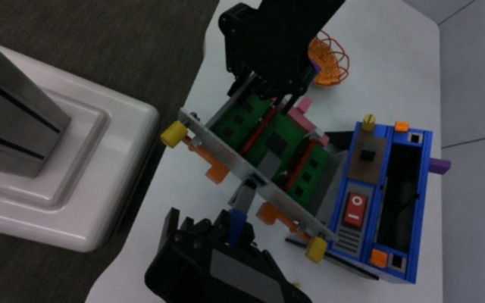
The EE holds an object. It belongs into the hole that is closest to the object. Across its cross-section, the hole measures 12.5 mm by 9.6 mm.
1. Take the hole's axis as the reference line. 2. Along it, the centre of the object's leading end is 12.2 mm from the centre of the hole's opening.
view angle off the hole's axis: 67°
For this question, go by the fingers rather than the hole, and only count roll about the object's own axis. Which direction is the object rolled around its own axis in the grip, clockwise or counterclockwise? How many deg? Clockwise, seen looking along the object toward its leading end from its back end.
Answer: Unclear from this view: somewhere between 24° clockwise and 10° counterclockwise. I'd look again from closer, or from another side.
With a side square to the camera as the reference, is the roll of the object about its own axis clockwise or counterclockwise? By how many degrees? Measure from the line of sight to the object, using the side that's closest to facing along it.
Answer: Unclear from this view: probably between 40° clockwise and 5° clockwise. A closer look or another angle would help.
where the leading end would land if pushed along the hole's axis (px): (256, 177)
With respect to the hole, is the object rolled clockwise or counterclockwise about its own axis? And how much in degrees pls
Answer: Can't tell exactly from this view: probably between 30° clockwise and 5° counterclockwise. I'd look again from closer, or from another side.
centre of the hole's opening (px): (257, 179)
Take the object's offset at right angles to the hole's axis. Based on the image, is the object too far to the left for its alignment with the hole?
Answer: Yes
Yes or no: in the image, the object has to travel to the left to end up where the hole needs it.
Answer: No
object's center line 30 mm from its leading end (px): (234, 220)
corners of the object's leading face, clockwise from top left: (242, 186), (245, 184), (256, 190), (252, 192)
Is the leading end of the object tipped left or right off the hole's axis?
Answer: left
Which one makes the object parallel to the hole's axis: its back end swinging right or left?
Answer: left
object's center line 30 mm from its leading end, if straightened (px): (230, 217)
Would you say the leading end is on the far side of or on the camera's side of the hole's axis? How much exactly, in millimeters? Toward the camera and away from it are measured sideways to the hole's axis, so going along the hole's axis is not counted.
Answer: Can't tell exactly from this view: somewhere between 9.0 mm to the camera's side and 1.0 mm to the far side. I'd look again from closer, or from another side.
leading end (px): (249, 188)
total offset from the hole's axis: 2.9 mm
